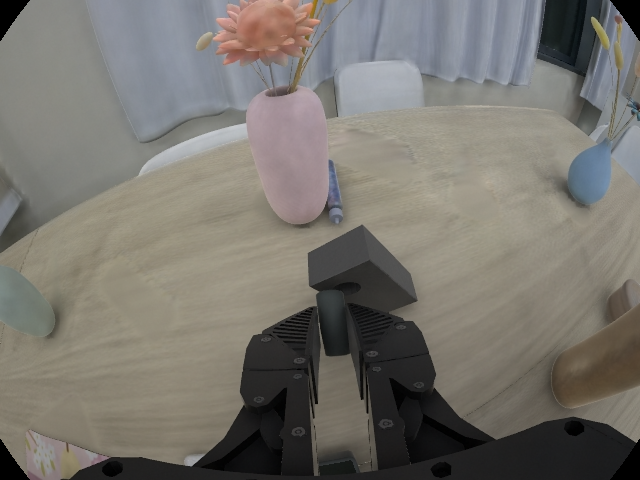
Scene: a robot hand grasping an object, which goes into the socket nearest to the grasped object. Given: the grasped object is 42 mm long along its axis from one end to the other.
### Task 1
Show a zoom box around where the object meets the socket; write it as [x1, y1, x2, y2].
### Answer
[220, 240, 360, 380]
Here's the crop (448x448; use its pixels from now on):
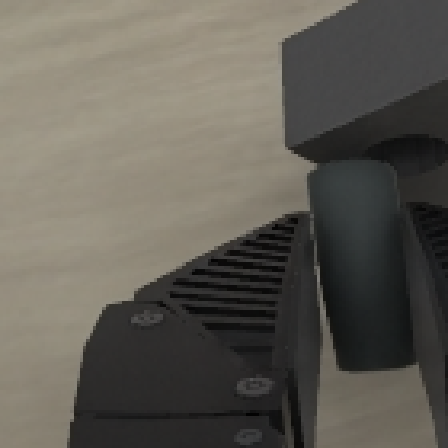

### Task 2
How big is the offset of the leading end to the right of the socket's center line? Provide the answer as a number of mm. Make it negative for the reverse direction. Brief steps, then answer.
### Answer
Leading end at (350, 170), socket at (405, 157)
Gap along the axis ≈ 3.2 mm
Pushed straight in, it lands at (348, 156)
Its miss has a component of 56.1 px left
Scale that way ≈ 4.77 px/mm
Offset = 56.1 / 4.77 = 11.8 mm
So: -11.8

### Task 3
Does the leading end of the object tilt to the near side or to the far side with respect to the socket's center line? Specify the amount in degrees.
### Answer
11° to the near side

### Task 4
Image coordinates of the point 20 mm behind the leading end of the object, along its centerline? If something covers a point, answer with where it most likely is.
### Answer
(358, 265)

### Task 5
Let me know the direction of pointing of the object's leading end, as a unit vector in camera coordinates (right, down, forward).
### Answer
[-0.07, -0.88, 0.46]
